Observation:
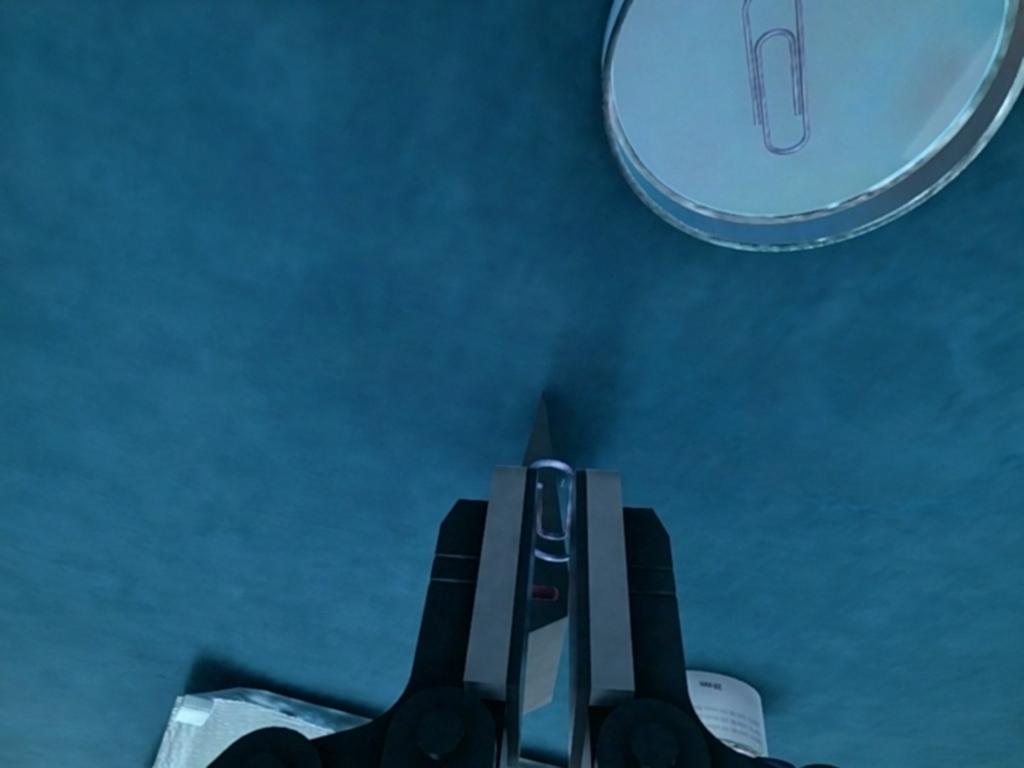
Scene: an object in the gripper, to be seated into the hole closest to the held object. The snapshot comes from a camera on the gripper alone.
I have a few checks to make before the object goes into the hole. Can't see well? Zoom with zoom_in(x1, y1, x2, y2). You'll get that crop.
zoom_in(430, 410, 630, 610)
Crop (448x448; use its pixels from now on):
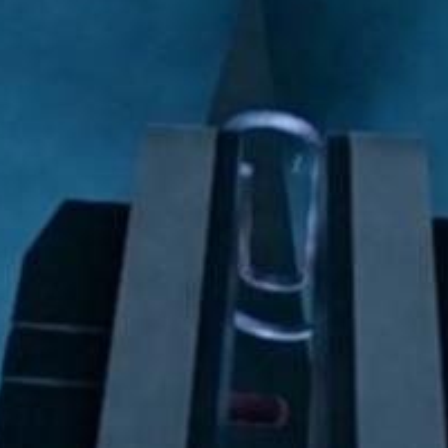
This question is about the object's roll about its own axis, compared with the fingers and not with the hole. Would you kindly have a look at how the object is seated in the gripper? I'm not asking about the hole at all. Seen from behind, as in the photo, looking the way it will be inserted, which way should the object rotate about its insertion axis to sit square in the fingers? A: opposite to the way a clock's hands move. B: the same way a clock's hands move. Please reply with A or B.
A
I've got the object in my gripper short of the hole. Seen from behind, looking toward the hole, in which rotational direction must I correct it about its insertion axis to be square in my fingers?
Counter-clockwise
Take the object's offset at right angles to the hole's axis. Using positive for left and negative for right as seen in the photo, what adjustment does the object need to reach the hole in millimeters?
+3 mm
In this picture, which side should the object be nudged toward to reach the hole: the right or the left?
It should be nudged toward the left.
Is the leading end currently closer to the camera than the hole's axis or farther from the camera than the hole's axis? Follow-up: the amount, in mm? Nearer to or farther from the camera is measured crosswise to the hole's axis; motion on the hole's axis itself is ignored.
Farther, 1 mm
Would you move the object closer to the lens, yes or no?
Yes
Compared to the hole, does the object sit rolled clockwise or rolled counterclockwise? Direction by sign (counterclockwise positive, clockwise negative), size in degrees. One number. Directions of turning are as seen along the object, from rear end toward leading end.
-7
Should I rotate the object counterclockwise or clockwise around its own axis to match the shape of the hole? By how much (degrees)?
Counterclockwise, 7°
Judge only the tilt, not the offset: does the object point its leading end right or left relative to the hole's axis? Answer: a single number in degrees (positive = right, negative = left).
3
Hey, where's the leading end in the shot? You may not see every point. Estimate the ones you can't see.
(271, 334)
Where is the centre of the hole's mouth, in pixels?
(222, 406)
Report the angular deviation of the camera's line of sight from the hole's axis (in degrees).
28°
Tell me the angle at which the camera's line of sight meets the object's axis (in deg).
30°
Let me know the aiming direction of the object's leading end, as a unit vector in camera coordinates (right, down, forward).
[0.01, 0.68, 0.73]
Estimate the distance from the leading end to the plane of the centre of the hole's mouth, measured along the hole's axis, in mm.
11 mm
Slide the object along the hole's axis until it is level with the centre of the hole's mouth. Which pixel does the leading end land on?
(261, 402)
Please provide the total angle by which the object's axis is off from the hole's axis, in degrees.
3°
